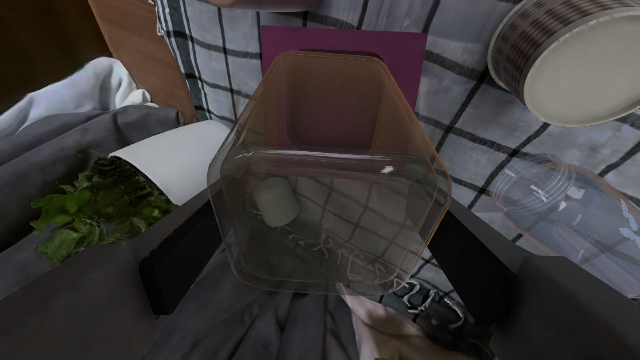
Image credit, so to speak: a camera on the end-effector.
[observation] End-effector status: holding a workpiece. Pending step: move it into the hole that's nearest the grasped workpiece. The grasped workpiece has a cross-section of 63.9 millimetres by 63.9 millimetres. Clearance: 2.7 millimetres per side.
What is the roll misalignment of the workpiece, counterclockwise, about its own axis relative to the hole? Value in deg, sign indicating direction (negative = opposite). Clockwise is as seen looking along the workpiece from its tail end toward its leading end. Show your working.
Across its leading end, its midline runs from [272, 110] to [381, 118]
Matched to the hole, that would run from [272, 112] to [381, 117]
So it's rolled about 1° clockwise
=> -1
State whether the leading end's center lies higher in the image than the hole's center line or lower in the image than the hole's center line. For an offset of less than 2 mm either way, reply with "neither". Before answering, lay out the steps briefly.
Leading end at [326, 114], hole at [334, 104]
Gap along the axis ≈ 35.5 mm
Pushed straight in, it lands at [326, 112]
Its miss has a component of 8.3 px down in the image
Scale that way ≈ 1.44 px/mm
Offset = 8.3 / 1.44 = 5.8 mm
=> Lower
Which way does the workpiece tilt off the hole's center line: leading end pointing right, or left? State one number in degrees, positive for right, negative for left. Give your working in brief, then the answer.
Leading end at [326, 114]
50 mm back along its center line: [325, 161]
If it were straight, that would be at [327, 121]
The difference has a component of 1.7 px left
At about 2.54 px/mm, that's 1.7 / 2.54 = 0.7 mm
Its tail end leans asin(0.7 / 50) = 1° that way, so its leading end points right
=> +1
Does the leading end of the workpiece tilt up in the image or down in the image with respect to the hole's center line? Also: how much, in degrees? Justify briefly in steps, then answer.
Leading end at [326, 114]
50 mm back along its center line: [325, 161]
If it were straight, that would be at [327, 121]
The difference has a component of 40.6 px down in the image
At about 2.54 px/mm, that's 40.6 / 2.54 = 16.0 mm
Its tail end leans asin(16.0 / 50) = 19° that way, so its leading end points up in the image
=> 19° up
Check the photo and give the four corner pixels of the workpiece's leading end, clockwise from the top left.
[268, 48], [395, 57], [370, 164], [275, 157]
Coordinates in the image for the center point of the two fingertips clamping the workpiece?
[324, 194]
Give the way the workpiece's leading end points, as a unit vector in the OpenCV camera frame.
[0.03, -0.61, 0.79]
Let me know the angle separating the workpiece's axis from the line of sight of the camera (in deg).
21
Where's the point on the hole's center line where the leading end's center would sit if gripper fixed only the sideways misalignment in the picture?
[336, 104]
